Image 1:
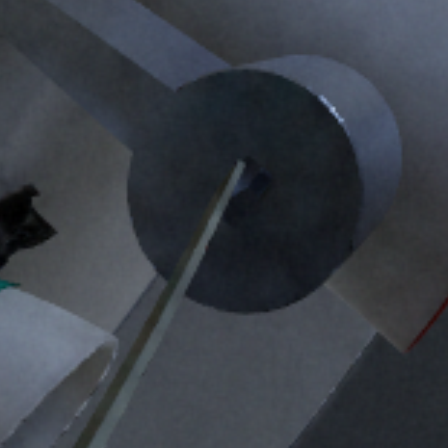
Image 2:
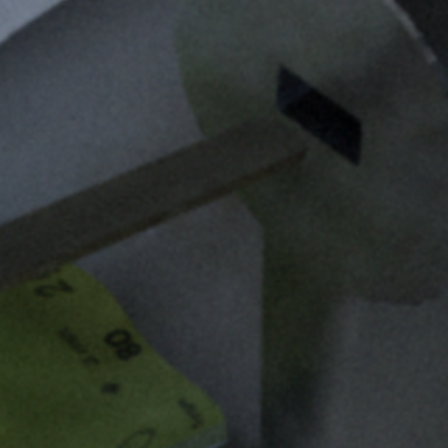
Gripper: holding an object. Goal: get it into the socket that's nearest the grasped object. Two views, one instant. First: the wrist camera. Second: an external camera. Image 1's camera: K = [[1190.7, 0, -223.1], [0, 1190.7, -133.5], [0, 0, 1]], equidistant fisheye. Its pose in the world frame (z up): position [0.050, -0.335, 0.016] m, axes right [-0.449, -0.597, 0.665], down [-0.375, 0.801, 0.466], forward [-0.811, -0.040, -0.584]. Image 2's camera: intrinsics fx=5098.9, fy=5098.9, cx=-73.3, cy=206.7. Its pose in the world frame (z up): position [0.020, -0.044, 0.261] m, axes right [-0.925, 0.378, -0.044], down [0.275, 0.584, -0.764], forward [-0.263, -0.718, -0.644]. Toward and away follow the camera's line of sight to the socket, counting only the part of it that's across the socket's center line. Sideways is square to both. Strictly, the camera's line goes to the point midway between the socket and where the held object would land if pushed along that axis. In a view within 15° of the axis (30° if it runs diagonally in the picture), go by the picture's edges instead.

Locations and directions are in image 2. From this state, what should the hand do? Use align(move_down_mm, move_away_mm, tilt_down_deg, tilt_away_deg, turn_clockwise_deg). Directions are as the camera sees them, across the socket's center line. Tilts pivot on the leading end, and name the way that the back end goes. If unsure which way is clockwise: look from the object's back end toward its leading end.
align(-0.1, -3.0, 6, 10, -1)
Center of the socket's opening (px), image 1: (241, 192)
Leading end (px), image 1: (232, 174)
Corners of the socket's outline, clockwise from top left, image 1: (247, 155), (274, 176), (234, 230), (208, 208)
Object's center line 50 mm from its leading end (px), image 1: (167, 302)
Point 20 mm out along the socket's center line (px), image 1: (198, 215)
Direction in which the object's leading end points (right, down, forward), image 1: [0.48, -0.03, 0.87]
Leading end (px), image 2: (289, 135)
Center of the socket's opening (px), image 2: (318, 115)
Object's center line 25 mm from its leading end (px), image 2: (80, 224)
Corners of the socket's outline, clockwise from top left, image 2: (279, 62), (362, 122), (358, 168), (276, 108)
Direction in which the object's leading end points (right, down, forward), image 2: [0.72, -0.30, 0.62]
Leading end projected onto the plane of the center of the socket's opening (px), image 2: (303, 126)
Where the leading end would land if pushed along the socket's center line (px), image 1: (235, 173)
